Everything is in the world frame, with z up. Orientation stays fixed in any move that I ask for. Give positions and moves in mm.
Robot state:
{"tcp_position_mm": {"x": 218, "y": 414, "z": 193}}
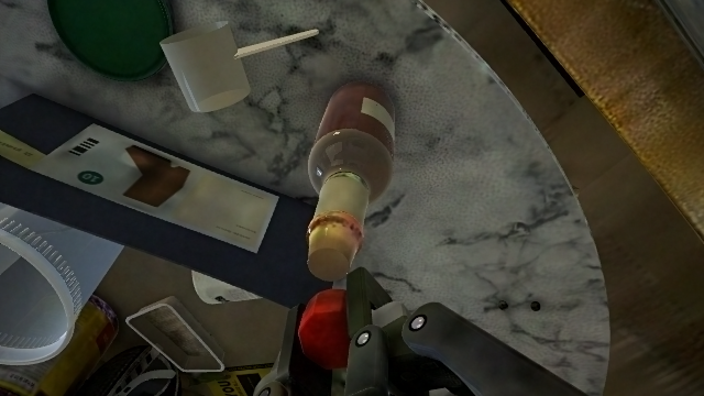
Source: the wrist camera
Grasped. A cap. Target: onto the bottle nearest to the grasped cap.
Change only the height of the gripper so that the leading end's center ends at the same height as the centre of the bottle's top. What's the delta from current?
{"x": 0, "y": 0, "z": -27}
